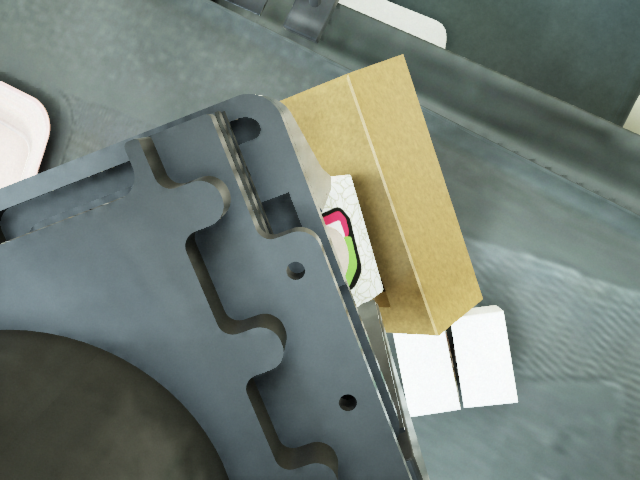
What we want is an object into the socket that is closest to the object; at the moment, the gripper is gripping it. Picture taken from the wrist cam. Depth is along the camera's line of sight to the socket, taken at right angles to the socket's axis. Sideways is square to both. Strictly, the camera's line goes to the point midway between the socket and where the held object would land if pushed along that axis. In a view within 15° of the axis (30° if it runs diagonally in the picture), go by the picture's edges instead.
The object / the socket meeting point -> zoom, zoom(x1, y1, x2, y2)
zoom(160, 80, 500, 420)
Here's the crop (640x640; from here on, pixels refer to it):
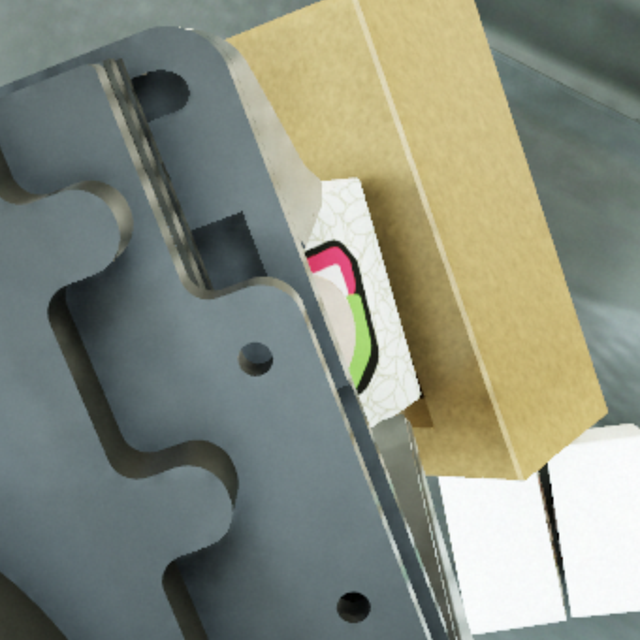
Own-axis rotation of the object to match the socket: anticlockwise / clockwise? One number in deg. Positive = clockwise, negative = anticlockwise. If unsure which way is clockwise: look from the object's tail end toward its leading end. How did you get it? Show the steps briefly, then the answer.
Across its leading end, its midline runs from (311, 180) to (374, 392)
Matched to the socket, that would run from (304, 181) to (381, 392)
So it's rolled about 5° clockwise
=> -5
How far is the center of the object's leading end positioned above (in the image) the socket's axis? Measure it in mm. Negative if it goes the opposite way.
5.3
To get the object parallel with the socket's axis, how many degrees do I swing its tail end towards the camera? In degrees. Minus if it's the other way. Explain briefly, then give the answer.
If it were straight, the object would be seen about 51° from end-on
It's seen about 50° from end-on
Its tail end leans 51 - 50 = 1° nearer to the camera, so its leading end points further from the camera
=> -1
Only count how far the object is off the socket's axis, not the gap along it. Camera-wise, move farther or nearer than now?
Farther
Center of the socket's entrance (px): (348, 323)
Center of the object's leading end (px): (343, 289)
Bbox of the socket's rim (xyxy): [265, 206, 436, 428]
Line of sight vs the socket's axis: 51°
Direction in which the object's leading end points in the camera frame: [0.68, -0.39, 0.62]
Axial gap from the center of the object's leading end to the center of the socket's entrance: 3.3 mm
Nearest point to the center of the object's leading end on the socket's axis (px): (335, 331)
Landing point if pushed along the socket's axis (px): (357, 281)
